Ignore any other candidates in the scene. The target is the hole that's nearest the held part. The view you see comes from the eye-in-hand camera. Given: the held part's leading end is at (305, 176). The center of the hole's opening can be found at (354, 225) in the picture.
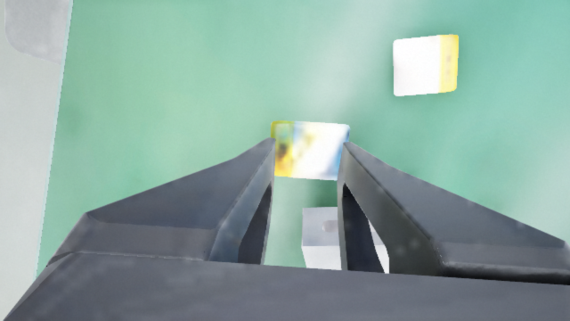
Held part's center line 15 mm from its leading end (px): (308, 141)
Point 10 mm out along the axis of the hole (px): (354, 212)
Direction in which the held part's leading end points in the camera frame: [-0.03, 0.75, 0.66]
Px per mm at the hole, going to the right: 2.6
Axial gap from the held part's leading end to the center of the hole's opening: 34 mm
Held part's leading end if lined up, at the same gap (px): (354, 176)
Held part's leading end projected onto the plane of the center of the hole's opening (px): (314, 224)
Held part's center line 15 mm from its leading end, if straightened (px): (300, 148)
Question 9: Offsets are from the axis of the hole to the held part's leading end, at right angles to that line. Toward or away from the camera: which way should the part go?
Toward the camera
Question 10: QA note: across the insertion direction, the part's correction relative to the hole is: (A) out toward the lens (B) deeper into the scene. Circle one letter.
A
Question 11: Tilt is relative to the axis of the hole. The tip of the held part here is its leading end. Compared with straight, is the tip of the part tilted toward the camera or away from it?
The tip is tilted 11° toward the camera.
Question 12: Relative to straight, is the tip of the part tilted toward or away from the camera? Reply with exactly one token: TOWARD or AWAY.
TOWARD
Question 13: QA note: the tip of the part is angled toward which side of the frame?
Left
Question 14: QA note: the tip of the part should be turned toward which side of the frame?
Right
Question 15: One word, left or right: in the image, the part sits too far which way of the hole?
left
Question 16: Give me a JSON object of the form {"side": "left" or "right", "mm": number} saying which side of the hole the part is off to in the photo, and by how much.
{"side": "left", "mm": 16}
